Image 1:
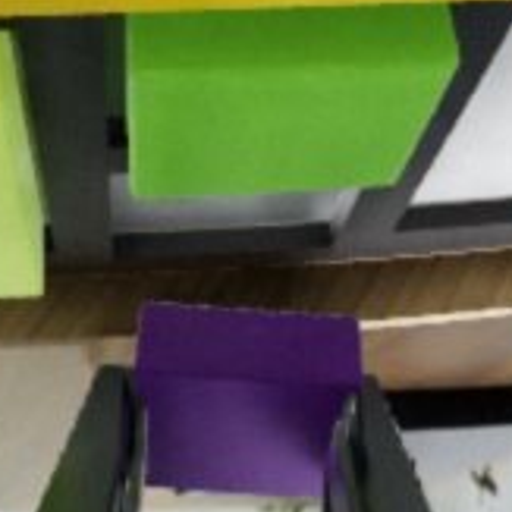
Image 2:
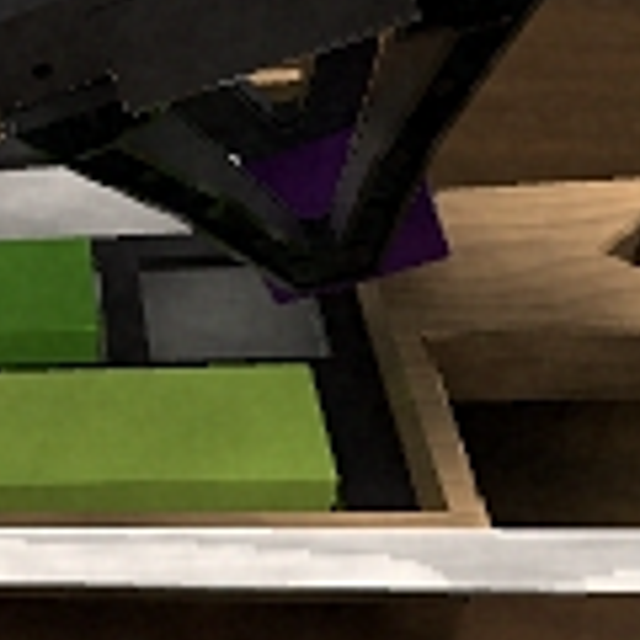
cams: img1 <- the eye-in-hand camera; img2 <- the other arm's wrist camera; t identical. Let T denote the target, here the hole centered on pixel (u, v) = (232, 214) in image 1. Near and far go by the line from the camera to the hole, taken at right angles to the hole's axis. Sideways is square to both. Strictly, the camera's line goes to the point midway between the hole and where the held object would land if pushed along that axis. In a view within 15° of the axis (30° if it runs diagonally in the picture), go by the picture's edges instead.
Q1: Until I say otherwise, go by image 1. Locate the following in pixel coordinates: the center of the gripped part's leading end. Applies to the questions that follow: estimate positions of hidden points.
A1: [241, 372]
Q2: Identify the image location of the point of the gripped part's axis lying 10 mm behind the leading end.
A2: [238, 434]
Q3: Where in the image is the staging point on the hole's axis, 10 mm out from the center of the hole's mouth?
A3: [239, 293]
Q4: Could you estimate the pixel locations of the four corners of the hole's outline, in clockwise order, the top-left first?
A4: [107, 174], [375, 160], [333, 246], [111, 258]
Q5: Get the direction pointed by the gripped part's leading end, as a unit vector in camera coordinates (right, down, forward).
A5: [0.08, -0.57, 0.82]
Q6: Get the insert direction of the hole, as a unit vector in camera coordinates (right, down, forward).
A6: [-0.06, -0.85, 0.52]
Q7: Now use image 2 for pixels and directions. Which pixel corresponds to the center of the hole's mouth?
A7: [229, 304]
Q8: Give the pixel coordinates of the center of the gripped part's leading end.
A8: [347, 226]
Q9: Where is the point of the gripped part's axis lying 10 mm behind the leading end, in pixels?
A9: [332, 191]
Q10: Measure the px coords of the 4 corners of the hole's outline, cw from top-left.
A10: [136, 257], [303, 249], [332, 355], [150, 361]
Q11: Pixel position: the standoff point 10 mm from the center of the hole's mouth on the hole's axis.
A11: [235, 262]
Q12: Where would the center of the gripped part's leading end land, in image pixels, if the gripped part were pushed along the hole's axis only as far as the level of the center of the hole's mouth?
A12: [333, 295]
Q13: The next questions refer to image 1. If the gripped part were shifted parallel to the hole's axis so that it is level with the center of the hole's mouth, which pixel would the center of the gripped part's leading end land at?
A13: [231, 259]
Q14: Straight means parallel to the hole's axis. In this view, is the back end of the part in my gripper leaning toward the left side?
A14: Yes
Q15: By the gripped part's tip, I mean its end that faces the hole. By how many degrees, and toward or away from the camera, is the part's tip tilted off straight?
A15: 25 degrees, away from the camera.
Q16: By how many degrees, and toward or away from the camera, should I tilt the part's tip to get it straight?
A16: 25 degrees, toward the camera.
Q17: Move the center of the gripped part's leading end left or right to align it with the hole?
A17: Right
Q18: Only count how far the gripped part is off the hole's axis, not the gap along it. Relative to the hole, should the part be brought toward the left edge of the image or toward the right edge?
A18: It should be brought toward the right edge.
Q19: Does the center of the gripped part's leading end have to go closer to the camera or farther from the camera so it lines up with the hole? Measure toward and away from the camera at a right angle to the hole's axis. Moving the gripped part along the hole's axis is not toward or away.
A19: Closer
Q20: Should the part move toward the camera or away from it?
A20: toward
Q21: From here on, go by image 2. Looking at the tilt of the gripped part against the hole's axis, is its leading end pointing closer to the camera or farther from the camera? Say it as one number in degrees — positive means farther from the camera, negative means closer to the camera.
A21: 14
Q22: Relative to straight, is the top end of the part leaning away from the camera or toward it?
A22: It leans 14 degrees toward the camera.
